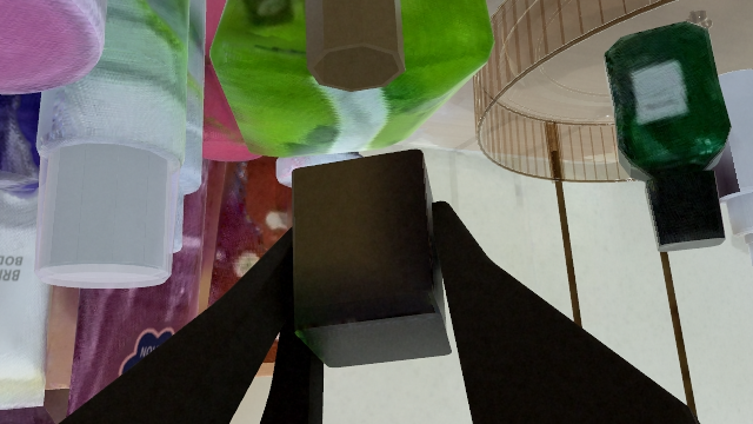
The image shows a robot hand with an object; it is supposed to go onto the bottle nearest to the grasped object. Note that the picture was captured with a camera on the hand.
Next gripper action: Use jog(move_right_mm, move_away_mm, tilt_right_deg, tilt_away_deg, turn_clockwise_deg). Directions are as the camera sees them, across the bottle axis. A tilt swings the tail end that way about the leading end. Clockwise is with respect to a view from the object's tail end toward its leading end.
jog(-1.6, -0.3, 0, 16, 0)
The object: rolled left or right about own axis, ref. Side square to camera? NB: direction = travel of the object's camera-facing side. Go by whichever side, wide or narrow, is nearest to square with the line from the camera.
Left
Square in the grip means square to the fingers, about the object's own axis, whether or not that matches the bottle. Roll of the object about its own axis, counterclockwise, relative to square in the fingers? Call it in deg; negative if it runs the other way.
-0.4
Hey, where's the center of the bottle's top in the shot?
(356, 69)
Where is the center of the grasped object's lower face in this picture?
(369, 198)
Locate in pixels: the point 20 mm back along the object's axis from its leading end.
(374, 280)
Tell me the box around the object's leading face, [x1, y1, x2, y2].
[288, 147, 438, 238]
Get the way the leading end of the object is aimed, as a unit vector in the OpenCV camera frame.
[-0.06, -0.86, 0.51]
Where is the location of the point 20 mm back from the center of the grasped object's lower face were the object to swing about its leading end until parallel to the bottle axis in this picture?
(374, 287)
